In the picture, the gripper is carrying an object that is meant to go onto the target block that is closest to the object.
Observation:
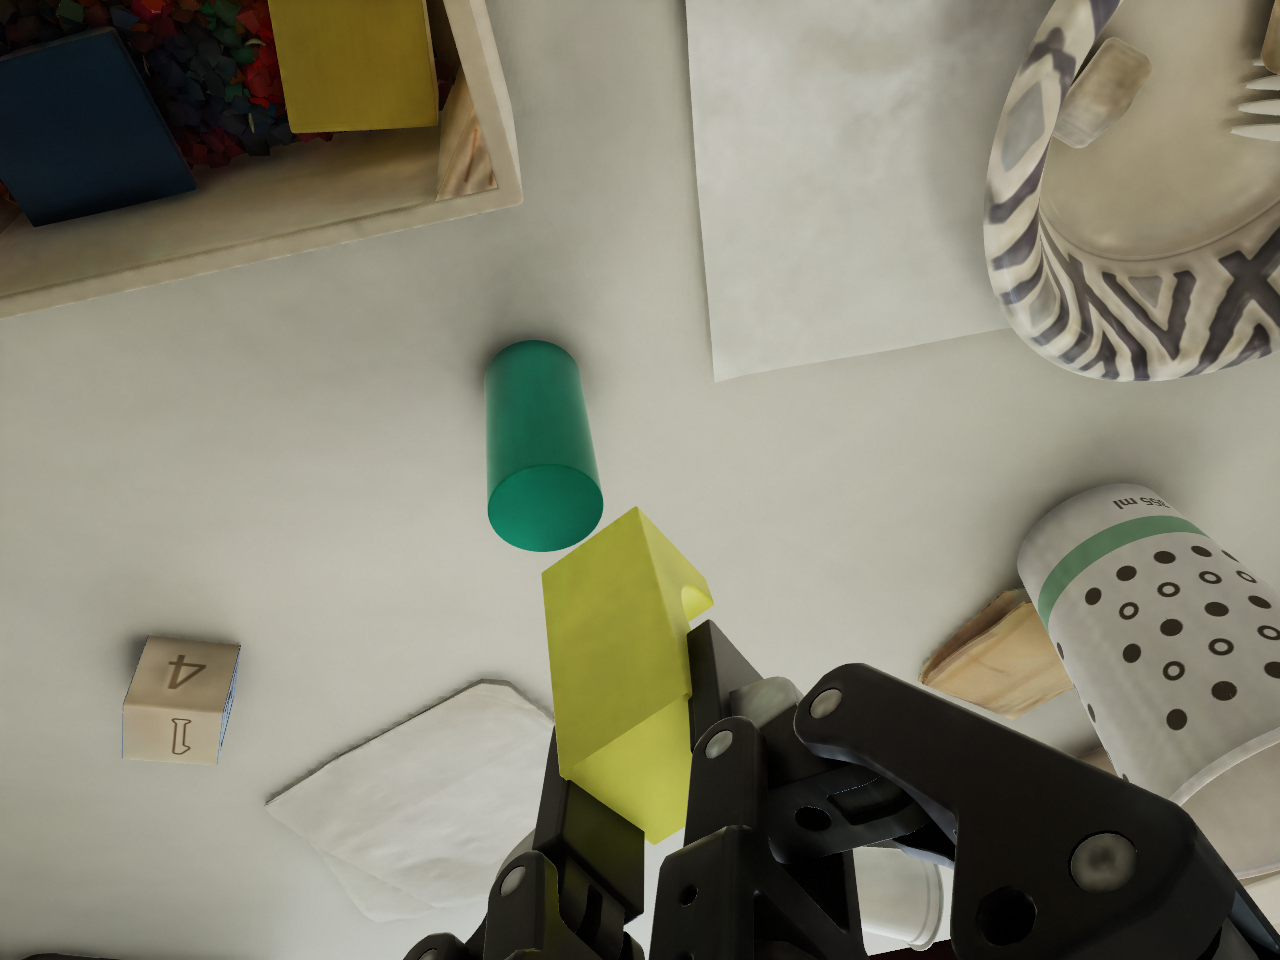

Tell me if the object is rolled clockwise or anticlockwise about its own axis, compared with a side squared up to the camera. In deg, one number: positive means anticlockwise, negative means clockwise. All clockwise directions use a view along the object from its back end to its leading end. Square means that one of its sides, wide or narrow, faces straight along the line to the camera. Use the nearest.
+27
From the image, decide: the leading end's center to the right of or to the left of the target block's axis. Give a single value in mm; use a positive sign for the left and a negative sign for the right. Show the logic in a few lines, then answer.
Leading end at x=624, y=576, target block at x=546, y=510
Gap along the axis ≈ 16.4 mm
Pushed straight on, it lands at x=616, y=531
Its miss has a component of 66.0 px to the right
Scale that way ≈ 4.0 px/mm
Offset = 66.0 / 4.0 = 16.5 mm
Answer: -16.5
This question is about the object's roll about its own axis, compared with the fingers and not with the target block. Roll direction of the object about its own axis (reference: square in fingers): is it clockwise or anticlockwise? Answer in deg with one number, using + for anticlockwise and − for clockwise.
-2
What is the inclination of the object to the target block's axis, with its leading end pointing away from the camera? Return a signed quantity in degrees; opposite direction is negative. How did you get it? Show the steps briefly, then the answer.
If it were straight, the object would be seen about 45° from end-on
It's seen about 38° from end-on
Its back end leans 45 - 38 = 7° nearer to the camera, so its leading end points further from the camera
Answer: +7
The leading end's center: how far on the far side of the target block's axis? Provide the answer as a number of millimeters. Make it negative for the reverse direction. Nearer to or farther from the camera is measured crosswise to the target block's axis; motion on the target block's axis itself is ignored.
+10.4
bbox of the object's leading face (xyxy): [539, 504, 706, 641]
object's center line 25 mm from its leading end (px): x=640, y=645
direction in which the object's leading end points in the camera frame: [-0.15, -0.51, 0.85]
